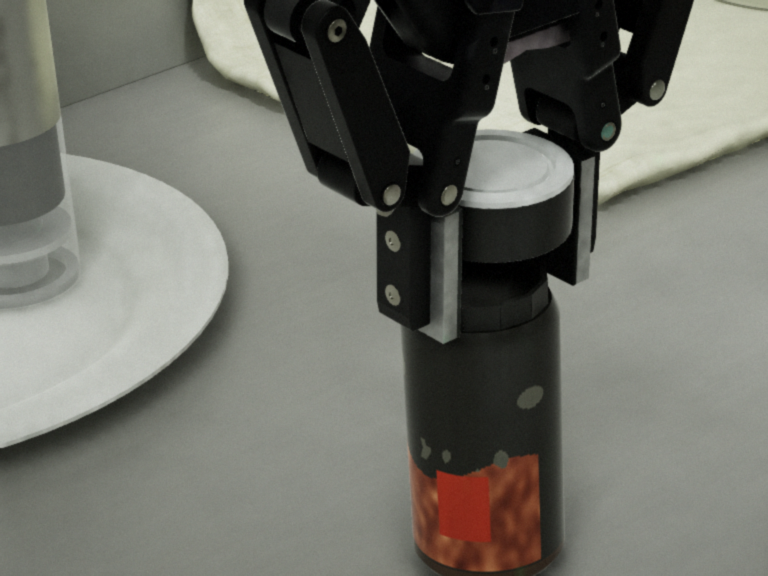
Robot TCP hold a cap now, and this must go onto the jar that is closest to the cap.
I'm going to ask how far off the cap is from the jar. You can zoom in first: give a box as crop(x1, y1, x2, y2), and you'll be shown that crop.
crop(310, 120, 640, 450)
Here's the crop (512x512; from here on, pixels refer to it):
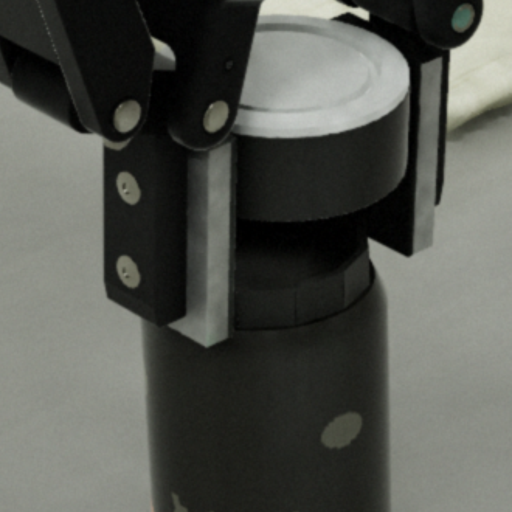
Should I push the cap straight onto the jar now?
No. Swing the cap's upper end 3° left, pivoting on its lower end. Move the cap 3 mm left and 3 mm closer to the camera. Then push it straight on.
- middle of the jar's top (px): [260, 239]
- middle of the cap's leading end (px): [279, 161]
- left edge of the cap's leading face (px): [151, 160]
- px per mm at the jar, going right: 6.1
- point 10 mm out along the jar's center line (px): [258, 184]
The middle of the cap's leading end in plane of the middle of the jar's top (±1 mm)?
no
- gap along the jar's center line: 13 mm
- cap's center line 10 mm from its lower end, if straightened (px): [276, 105]
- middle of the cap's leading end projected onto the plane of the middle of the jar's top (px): [281, 231]
